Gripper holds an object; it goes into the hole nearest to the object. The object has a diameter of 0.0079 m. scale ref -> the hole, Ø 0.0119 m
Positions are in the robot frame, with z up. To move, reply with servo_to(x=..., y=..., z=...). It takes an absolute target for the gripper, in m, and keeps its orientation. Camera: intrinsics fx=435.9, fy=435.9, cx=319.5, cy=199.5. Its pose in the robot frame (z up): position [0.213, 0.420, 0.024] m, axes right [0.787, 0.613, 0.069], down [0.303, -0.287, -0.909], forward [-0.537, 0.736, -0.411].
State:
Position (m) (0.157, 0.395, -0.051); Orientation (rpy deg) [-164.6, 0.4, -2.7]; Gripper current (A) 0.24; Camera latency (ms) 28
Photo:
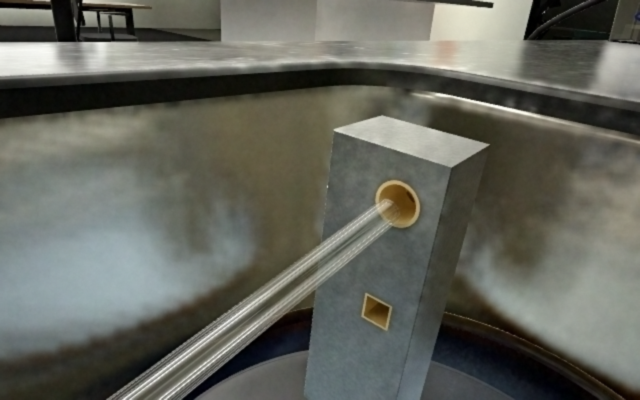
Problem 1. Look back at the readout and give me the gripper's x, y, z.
(0.157, 0.395, -0.051)
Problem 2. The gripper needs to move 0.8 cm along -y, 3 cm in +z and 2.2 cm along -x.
servo_to(x=0.135, y=0.387, z=-0.021)
